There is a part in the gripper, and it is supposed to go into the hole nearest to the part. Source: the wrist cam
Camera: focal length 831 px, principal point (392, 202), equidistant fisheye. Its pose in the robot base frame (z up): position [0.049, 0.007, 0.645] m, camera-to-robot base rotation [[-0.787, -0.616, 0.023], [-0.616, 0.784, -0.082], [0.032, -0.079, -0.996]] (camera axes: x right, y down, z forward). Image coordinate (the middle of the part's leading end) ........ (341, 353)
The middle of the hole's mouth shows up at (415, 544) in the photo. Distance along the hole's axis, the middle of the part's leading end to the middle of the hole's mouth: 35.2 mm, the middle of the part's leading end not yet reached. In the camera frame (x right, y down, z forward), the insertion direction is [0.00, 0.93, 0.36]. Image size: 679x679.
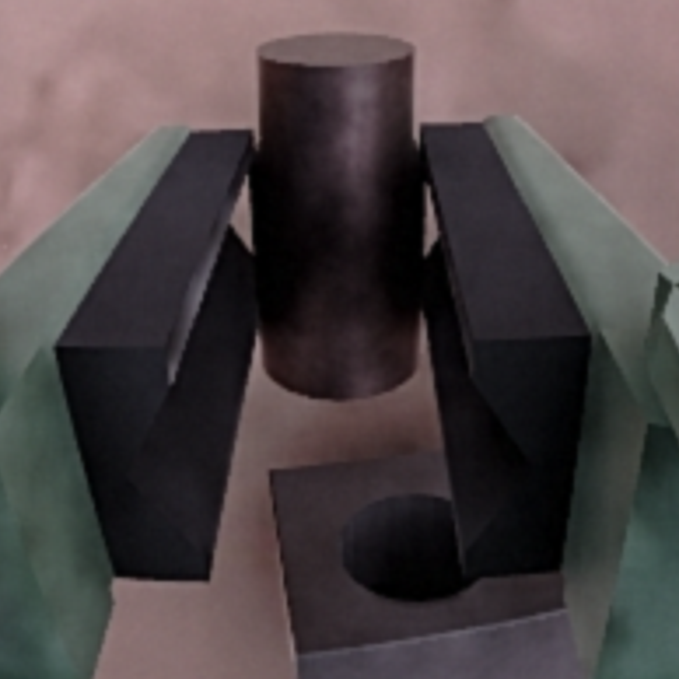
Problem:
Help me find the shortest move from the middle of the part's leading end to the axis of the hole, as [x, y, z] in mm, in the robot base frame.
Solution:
[-7.2, -6.9, -1.7]
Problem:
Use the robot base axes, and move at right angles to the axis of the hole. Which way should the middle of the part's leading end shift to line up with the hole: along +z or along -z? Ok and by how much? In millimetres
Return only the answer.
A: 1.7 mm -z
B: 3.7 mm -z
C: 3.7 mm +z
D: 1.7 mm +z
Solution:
A
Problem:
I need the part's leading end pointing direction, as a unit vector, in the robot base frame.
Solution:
[-0.55, 0.70, -0.45]
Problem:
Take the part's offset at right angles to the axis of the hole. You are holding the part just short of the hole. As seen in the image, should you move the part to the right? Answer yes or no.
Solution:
Yes
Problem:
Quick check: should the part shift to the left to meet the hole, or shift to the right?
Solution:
It should shift to the right.
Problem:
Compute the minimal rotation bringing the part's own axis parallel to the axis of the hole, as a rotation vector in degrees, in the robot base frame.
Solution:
[1, 1, 0]
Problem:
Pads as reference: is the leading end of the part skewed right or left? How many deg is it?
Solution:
Left, 1 degree
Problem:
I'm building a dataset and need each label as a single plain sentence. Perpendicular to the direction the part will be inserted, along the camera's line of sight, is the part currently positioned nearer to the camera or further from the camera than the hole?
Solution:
It is positioned nearer to the camera.
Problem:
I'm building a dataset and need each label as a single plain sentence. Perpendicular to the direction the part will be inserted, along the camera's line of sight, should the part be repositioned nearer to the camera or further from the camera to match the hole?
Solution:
It should be repositioned further from the camera.
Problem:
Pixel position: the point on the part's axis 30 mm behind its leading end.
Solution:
(336, 119)
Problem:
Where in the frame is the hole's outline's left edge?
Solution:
(337, 544)
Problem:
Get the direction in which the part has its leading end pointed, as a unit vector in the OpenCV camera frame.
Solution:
[-0.01, 0.92, 0.38]
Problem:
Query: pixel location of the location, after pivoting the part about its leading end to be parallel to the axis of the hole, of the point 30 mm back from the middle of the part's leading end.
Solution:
(335, 118)
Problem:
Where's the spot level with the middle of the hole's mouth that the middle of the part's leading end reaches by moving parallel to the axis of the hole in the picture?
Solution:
(348, 554)
